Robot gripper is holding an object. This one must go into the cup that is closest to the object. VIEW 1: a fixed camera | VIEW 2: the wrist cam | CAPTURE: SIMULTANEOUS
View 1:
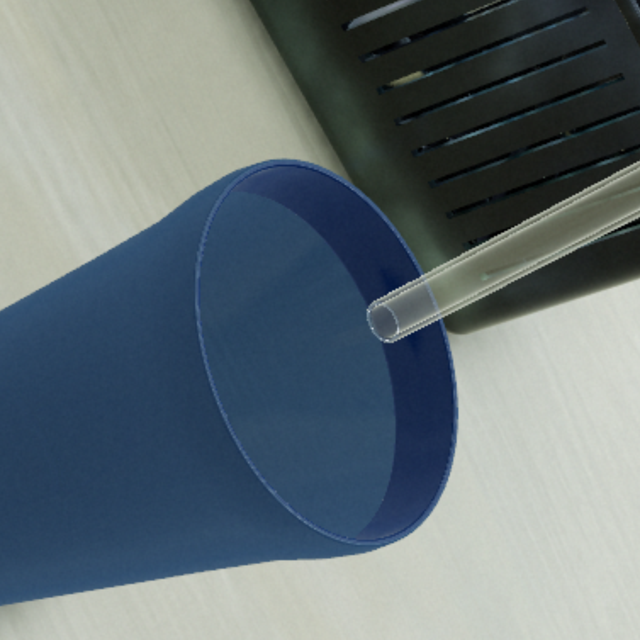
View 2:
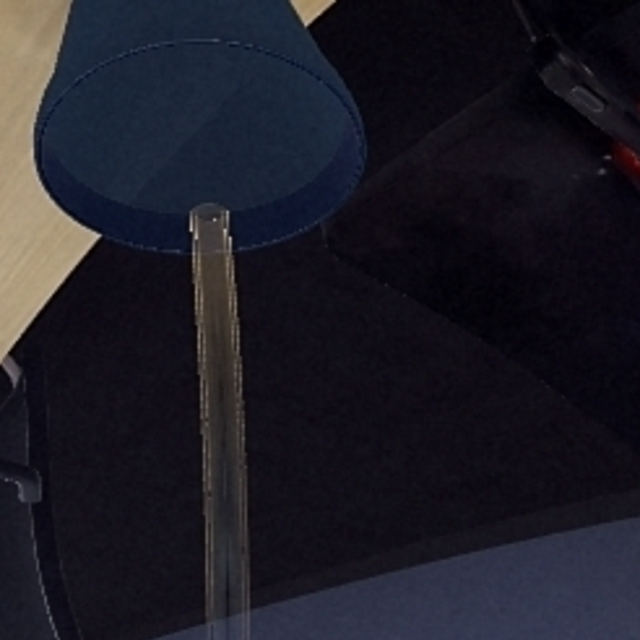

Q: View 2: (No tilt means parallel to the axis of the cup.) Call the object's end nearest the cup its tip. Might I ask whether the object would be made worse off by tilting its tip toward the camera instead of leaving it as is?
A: Yes

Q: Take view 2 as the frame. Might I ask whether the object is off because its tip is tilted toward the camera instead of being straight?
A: Yes

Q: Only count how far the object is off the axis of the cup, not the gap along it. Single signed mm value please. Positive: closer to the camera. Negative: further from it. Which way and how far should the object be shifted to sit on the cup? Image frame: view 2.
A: 3.7

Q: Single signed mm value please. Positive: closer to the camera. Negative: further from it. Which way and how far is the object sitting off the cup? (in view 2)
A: -3.7

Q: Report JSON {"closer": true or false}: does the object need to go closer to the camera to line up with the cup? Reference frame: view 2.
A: {"closer": true}
